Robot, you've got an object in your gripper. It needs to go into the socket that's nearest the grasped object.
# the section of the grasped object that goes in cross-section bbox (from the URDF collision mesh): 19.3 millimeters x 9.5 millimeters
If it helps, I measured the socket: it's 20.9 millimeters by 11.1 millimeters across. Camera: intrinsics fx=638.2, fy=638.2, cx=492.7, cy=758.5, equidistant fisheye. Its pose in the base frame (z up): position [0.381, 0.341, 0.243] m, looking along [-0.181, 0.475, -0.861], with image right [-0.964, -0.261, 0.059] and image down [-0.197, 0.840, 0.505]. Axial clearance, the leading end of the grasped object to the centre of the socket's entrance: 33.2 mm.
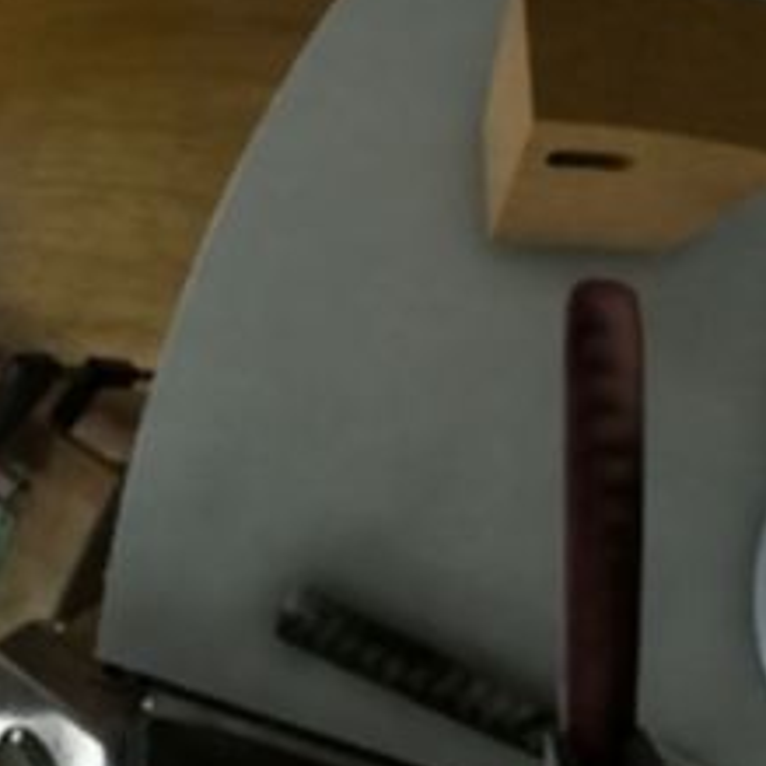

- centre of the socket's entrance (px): (591, 160)
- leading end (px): (600, 281)
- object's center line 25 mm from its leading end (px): (604, 379)
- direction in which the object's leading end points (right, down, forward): [-0.04, -0.90, -0.43]
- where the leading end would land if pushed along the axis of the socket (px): (593, 161)
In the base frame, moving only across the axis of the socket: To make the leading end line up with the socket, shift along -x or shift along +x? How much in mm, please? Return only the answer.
0 mm
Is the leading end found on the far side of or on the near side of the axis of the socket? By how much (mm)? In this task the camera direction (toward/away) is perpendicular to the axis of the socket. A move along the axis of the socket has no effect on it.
Hard to tell from this view: somewhere between 7 mm to the near side and 4 mm to the far side. I'd look again from closer, or from another side.
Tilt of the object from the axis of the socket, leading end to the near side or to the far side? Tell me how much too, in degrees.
far side, 5°
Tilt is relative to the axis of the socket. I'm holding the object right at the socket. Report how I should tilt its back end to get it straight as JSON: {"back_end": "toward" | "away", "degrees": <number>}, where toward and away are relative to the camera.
{"back_end": "away", "degrees": 5}
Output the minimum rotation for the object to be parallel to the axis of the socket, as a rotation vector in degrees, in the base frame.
[-5, -2, 1]
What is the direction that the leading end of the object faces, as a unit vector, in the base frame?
[0.29, -0.95, -0.09]
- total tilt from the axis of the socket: 5°
